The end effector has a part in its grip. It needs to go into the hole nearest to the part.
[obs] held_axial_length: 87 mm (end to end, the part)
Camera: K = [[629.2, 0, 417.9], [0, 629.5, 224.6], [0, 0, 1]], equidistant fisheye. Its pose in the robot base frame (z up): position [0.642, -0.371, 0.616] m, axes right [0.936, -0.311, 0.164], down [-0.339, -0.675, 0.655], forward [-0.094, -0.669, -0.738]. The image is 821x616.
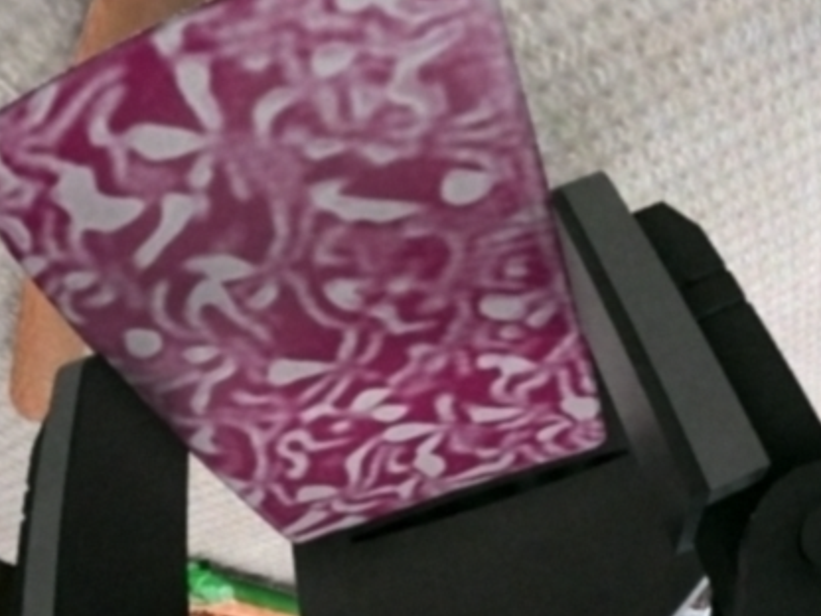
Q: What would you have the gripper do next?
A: Tilt the part's tail end 5° down in the image, pivoting on its leading end. Move the part 3.0 mm right and 5.9 mm up in the image. Then push it straight in.
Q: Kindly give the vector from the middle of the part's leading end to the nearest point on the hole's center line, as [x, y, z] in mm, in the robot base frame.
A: [4.0, 0.0, -5.2]
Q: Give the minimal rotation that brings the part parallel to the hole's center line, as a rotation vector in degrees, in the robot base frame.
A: [6, 0, -1]
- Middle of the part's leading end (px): (447, 497)
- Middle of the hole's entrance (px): (486, 497)
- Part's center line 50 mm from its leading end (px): (315, 311)
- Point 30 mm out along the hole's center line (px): (444, 436)
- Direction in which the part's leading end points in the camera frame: [0.34, 0.73, 0.59]
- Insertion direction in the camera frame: [0.31, 0.68, 0.67]
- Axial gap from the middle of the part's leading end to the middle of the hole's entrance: 17.8 mm
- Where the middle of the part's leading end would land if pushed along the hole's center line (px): (472, 526)
